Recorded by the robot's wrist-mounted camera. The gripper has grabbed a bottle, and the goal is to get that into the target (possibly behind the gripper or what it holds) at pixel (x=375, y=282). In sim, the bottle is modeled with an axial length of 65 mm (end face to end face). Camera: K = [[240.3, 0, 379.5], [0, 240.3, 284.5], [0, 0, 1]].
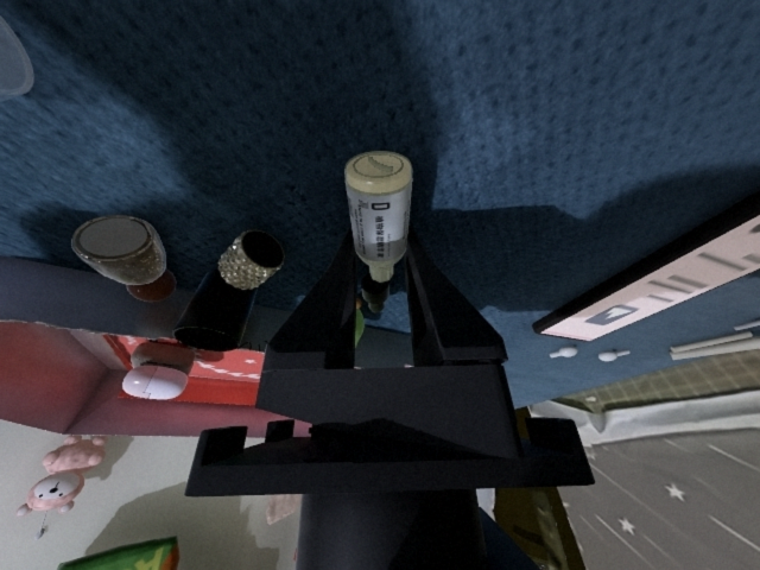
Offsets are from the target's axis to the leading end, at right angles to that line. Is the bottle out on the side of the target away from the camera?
No

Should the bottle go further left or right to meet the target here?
left
